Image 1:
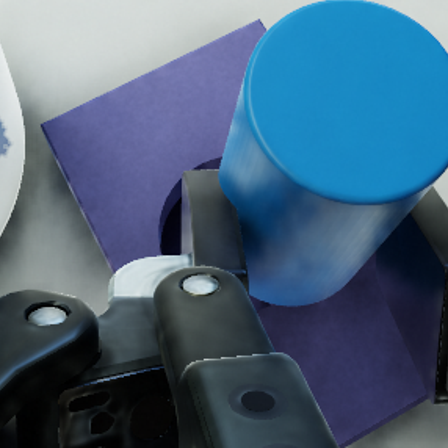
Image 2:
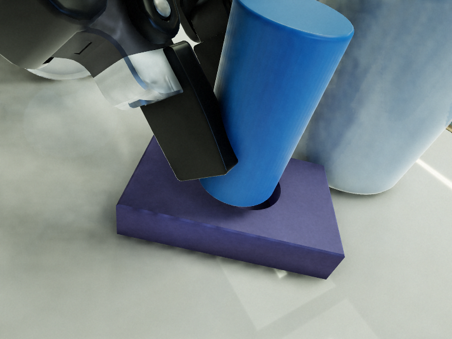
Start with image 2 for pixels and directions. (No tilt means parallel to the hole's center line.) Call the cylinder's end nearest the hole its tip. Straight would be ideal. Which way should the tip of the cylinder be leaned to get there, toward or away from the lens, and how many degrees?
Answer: Toward the lens, 4°
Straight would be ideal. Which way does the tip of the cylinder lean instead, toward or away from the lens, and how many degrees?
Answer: Away from the lens, 4°
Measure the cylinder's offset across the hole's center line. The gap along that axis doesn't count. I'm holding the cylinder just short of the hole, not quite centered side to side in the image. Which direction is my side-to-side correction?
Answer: Rightward.
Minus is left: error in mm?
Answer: -3.9 mm
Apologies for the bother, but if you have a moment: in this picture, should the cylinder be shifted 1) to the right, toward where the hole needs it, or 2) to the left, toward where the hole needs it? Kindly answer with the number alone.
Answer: 1
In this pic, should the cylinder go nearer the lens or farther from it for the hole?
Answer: Farther
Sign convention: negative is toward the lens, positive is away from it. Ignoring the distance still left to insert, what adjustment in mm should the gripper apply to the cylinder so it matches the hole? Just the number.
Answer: 7.7
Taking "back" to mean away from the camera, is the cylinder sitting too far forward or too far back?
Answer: too far forward
